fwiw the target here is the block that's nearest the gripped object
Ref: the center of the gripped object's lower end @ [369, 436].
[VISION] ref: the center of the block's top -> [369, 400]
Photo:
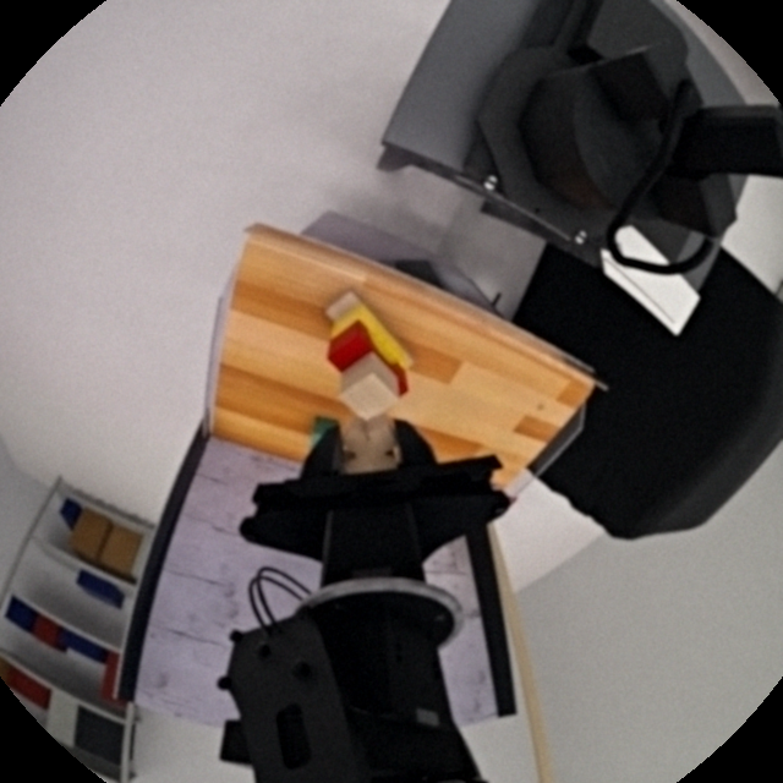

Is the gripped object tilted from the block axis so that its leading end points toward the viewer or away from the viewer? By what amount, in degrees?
26 deg away
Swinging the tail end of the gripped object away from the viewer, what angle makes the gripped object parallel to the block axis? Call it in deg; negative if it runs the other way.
+26
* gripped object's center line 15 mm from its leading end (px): [369, 445]
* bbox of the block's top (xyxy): [337, 373, 400, 423]
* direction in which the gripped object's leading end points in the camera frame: [-0.06, -0.18, 0.98]
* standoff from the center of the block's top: 34.4 mm
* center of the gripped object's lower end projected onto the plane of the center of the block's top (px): [369, 399]
